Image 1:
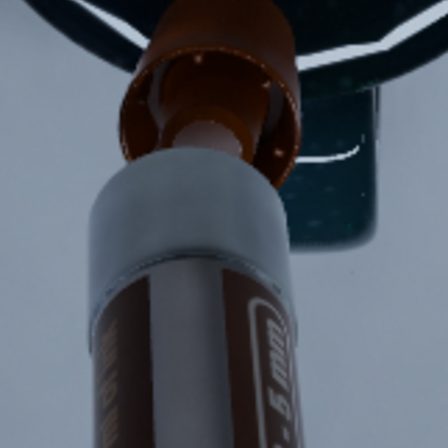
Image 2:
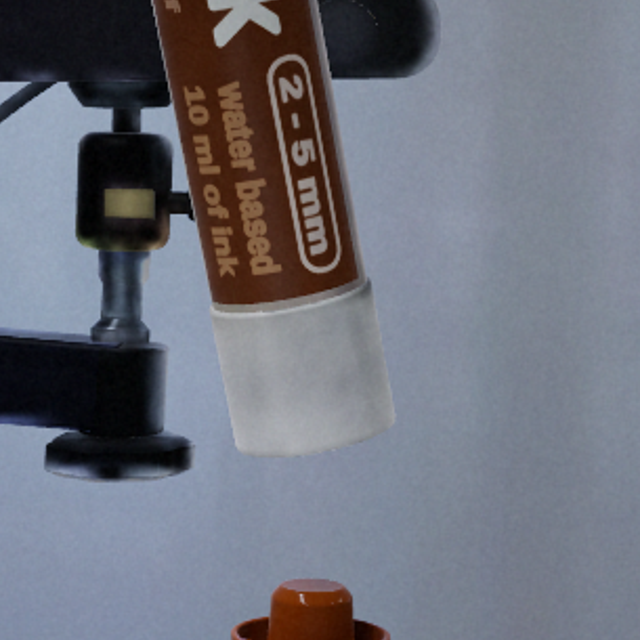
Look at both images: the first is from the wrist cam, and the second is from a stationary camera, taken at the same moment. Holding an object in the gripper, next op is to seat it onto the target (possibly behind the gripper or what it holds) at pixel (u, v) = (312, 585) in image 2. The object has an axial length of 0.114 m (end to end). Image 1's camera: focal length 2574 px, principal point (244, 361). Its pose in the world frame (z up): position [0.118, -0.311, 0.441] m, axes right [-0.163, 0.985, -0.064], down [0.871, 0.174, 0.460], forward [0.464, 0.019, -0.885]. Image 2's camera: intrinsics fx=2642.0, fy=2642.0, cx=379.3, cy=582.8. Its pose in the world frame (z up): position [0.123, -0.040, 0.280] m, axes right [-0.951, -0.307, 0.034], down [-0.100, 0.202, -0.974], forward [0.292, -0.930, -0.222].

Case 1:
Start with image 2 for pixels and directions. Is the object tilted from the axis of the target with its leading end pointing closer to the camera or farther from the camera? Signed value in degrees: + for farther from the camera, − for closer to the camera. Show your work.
If it were straight, the object would be seen about 80° from end-on
It's seen about 76° from end-on
Its tail end leans 80 - 76 = 4° closer to the camera, so its leading end points farther from the camera
Answer: 4

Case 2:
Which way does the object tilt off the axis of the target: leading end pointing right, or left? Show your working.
Leading end at (316, 434)
30 mm back along its center line: (266, 167)
If it were straight, that would be at (324, 160)
The difference has a component of 57.5 px left
At about 9.28 px/mm, that's 57.5 / 9.28 = 6.2 mm
Its tail end leans asin(6.2 / 30) = 12° that way, so its leading end points right
Answer: Right
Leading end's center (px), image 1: (187, 228)
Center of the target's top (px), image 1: (205, 153)
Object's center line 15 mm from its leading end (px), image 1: (192, 331)
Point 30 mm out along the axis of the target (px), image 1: (178, 291)
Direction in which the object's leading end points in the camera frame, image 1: [-0.05, -0.62, 0.78]
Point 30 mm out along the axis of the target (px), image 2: (320, 318)
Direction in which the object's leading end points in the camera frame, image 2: [0.17, 0.94, 0.30]
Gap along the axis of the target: 17.1 mm
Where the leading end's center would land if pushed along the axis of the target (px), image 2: (312, 584)
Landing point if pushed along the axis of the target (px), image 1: (201, 154)

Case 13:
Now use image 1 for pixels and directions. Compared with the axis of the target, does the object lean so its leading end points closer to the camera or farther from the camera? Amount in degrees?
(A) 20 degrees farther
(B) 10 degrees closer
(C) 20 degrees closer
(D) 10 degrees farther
B

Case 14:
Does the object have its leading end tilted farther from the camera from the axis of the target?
No

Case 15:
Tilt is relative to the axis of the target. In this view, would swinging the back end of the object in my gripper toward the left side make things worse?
No
